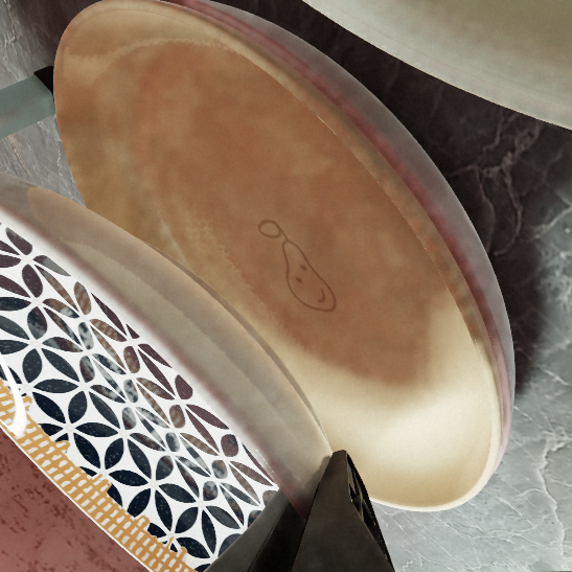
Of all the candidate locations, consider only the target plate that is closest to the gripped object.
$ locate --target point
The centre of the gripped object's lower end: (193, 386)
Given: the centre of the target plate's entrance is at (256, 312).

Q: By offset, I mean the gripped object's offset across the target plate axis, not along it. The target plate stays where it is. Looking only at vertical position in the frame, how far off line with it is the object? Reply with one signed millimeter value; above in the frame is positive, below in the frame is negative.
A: -5.6 mm

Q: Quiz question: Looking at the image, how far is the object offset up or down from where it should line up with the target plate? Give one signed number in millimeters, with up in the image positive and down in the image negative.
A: -5.6 mm

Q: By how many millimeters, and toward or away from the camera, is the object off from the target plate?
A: 12.7 mm away from the camera.

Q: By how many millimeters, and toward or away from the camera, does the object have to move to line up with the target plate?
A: 12.7 mm toward the camera.

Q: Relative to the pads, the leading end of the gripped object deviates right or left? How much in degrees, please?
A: Right, 40 deg

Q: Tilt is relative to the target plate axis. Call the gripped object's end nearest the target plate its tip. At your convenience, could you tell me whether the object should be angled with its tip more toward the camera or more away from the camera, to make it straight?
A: Toward

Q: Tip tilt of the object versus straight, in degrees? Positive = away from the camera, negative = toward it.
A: +5°
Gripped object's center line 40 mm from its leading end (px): (104, 465)
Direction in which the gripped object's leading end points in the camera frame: [0.57, -0.64, 0.52]
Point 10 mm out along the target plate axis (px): (236, 328)
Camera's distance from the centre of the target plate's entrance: 23.3 cm
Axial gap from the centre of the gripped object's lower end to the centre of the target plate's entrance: 31.5 mm
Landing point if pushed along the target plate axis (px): (255, 333)
